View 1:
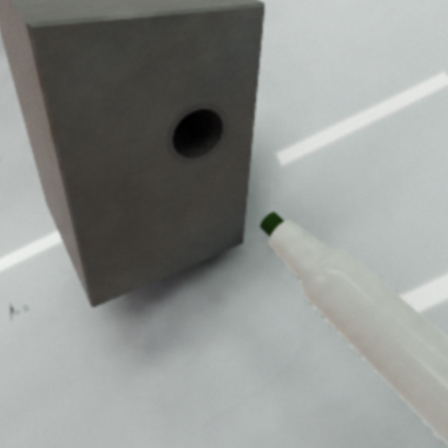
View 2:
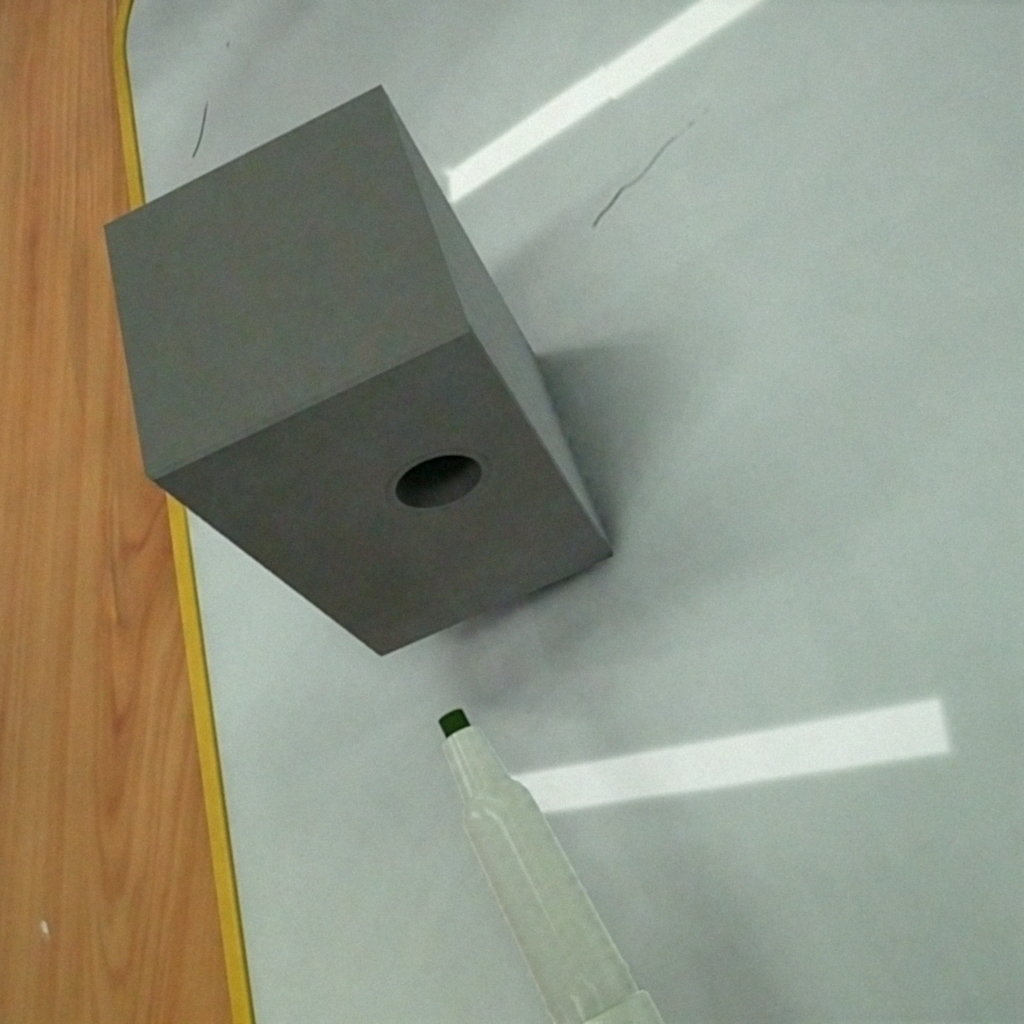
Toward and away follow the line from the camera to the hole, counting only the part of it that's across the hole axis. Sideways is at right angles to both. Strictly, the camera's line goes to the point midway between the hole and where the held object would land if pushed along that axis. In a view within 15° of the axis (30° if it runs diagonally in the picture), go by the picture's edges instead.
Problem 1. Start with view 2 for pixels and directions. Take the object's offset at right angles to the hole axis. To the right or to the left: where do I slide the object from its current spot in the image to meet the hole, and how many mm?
To the right, 6 mm
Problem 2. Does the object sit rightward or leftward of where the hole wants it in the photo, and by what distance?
Leftward, 6 mm
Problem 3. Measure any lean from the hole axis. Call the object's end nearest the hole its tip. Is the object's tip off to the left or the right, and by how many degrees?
The left, 10°
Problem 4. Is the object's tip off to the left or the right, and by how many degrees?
The left, 10°
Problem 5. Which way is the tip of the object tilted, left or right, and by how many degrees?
Left, 10 degrees
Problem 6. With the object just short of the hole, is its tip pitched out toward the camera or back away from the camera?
Out toward the camera
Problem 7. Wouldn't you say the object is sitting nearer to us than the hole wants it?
Yes
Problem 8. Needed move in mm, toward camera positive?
-3 mm
